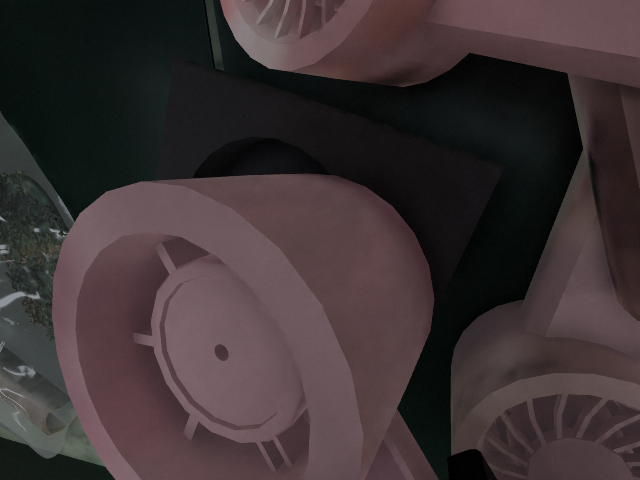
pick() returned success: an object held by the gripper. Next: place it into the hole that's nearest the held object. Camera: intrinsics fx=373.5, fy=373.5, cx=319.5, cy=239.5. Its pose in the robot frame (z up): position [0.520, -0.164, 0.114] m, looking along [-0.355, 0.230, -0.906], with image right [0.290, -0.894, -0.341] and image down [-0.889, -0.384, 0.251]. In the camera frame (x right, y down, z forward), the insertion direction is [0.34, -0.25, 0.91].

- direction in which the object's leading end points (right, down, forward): [0.45, -0.19, 0.88]

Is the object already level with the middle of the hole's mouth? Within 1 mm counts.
no

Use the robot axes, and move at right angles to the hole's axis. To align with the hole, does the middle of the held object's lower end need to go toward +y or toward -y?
+y
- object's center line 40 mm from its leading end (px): (209, 360)

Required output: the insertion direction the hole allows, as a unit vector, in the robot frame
[0.00, 0.00, -1.00]
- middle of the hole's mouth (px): (262, 235)
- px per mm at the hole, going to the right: 2.7
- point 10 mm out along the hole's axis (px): (246, 243)

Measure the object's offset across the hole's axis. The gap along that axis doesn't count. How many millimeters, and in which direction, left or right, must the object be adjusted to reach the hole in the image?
27.3 mm, left
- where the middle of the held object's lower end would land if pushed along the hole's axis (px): (340, 264)

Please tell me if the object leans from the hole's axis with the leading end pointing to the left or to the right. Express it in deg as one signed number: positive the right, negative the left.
+7

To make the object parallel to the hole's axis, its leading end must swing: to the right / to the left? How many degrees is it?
left, 7°
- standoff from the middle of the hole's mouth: 21.0 mm
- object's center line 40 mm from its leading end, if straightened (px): (232, 378)

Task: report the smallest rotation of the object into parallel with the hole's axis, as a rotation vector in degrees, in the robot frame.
[7, -1, 0]
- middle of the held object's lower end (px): (316, 289)

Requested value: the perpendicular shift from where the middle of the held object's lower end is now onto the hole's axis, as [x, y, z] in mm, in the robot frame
[-1.8, 28.1, 0.0]

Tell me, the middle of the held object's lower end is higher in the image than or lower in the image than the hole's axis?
lower

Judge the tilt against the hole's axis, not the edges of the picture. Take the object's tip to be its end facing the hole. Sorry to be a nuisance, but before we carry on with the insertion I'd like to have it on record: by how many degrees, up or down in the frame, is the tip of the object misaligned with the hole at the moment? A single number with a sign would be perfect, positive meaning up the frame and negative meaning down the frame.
-3°

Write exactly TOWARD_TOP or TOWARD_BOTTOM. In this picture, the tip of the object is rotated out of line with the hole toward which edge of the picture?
TOWARD_BOTTOM
